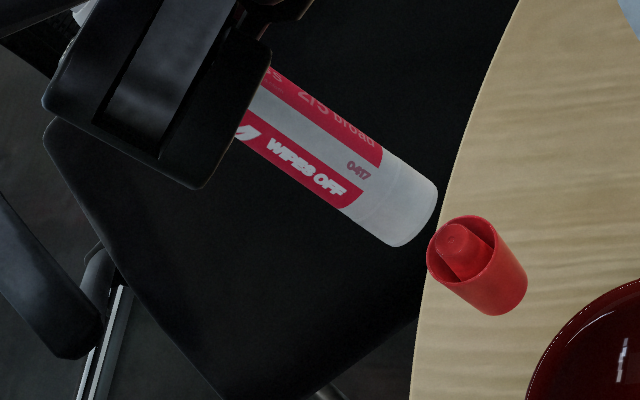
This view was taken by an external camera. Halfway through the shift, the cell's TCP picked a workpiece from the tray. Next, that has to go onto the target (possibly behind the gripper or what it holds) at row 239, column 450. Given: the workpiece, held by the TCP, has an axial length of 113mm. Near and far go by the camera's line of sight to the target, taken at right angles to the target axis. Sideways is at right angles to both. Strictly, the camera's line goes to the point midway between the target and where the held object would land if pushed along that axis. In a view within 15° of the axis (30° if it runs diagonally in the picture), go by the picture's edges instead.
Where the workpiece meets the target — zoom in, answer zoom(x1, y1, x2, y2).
zoom(310, 80, 500, 270)
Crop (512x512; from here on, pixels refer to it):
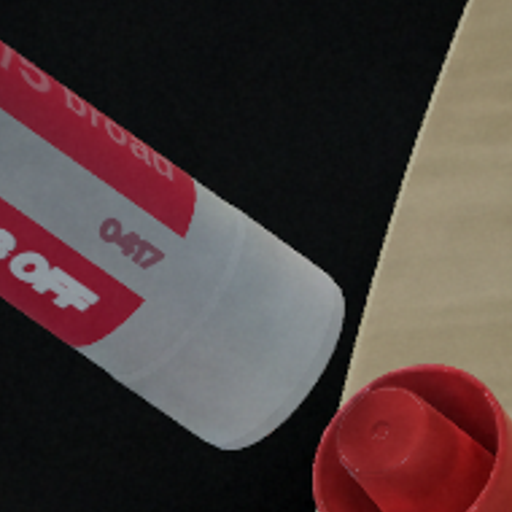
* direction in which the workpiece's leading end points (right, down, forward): [0.77, 0.53, 0.36]
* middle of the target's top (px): [379, 430]
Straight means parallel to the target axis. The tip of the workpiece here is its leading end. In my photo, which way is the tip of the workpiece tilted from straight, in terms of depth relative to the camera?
Toward the camera
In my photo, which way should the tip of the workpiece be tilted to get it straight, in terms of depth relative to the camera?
Away from the camera
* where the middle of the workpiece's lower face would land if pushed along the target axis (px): [310, 396]
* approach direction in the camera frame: [0.52, 0.45, 0.73]
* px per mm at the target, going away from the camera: 9.0
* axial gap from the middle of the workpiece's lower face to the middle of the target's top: 6.2 mm
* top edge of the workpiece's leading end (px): [339, 283]
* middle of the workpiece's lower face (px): [277, 365]
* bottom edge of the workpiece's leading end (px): [216, 448]
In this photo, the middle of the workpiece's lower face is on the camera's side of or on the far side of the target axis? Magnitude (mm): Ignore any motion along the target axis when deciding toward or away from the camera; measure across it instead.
far side, 8.3 mm
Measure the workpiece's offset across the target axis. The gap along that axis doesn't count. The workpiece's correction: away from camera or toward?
Toward the camera.
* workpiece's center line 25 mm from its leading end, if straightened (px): [135, 233]
